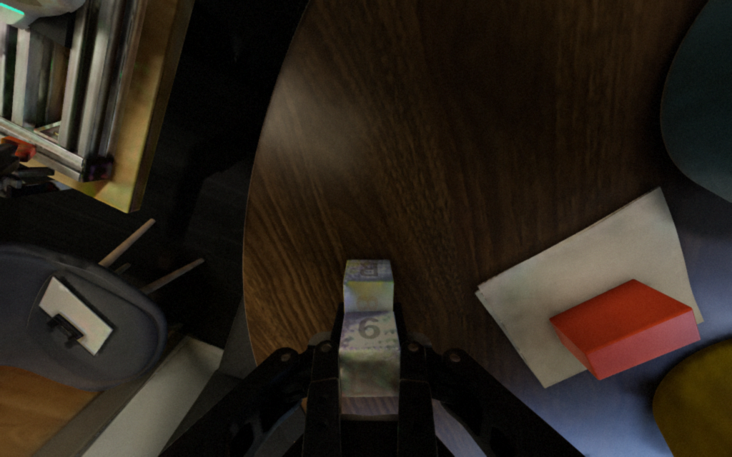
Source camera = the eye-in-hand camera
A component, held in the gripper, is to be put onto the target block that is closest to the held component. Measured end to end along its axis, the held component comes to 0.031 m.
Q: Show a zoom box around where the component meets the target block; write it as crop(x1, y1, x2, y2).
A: crop(280, 240, 430, 390)
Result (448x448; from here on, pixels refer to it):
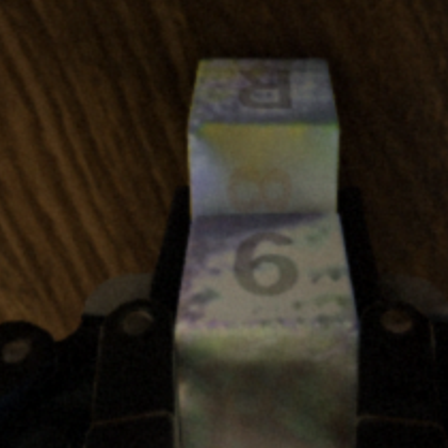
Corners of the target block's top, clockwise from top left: (185,126), (340,125), (336,249), (191,250)
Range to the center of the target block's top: 14.5 cm
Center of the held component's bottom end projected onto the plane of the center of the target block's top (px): (266,267)
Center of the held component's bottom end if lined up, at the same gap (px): (263,195)
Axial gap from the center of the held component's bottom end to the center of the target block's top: 1.5 mm
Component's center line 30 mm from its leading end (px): (267,400)
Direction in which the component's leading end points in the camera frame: [0.01, -0.27, 0.96]

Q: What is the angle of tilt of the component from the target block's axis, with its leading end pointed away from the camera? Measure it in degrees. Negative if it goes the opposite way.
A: 4.0

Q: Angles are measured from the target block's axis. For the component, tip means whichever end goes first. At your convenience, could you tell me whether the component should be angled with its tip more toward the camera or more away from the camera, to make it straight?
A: Toward

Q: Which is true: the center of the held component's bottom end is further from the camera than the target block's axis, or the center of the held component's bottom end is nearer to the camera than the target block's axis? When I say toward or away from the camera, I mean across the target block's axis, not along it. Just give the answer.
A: Further

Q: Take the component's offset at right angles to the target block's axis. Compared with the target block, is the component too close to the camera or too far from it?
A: Too far
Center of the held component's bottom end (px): (266,273)
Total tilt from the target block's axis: 4.1°
